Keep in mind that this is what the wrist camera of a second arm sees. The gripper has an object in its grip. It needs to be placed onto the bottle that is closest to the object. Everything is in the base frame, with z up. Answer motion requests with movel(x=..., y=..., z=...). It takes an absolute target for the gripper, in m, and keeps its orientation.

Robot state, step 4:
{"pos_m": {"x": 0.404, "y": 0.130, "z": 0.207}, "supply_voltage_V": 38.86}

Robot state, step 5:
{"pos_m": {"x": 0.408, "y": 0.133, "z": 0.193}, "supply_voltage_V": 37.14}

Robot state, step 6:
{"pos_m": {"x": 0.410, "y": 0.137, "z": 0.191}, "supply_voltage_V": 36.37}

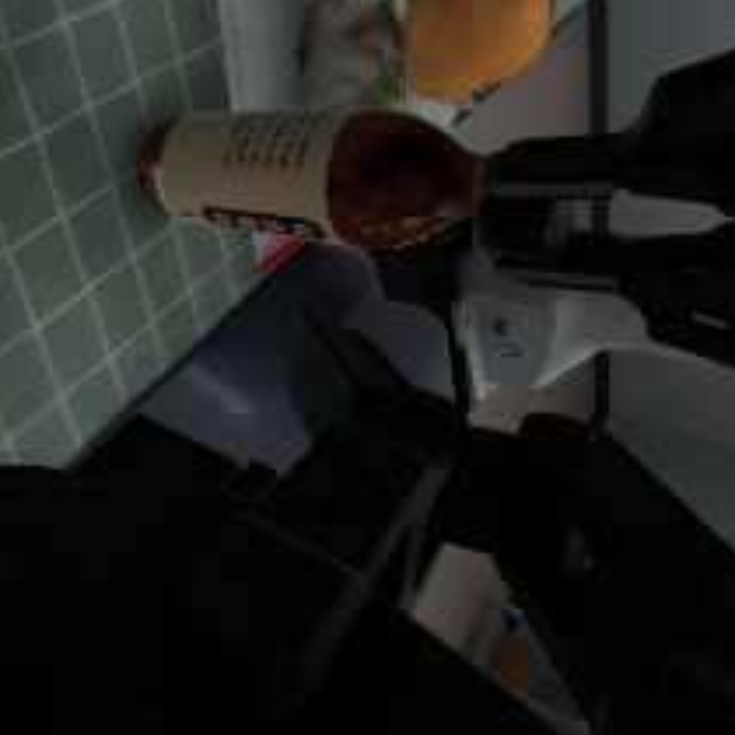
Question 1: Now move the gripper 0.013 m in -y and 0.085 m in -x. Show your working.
Now at {"x": 0.410, "y": 0.137, "z": 0.191}
Move by {"x": -0.085, "y": -0.013, "z": 0.000}
x: 0.410 - 0.085 = 0.325
y: 0.137 - 0.013 = 0.124
z: 0.191 + 0.000 = 0.191
So: movel(x=0.325, y=0.124, z=0.191)

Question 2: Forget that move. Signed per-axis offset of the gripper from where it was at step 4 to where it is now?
{"x": 0.006, "y": 0.007, "z": -0.016}
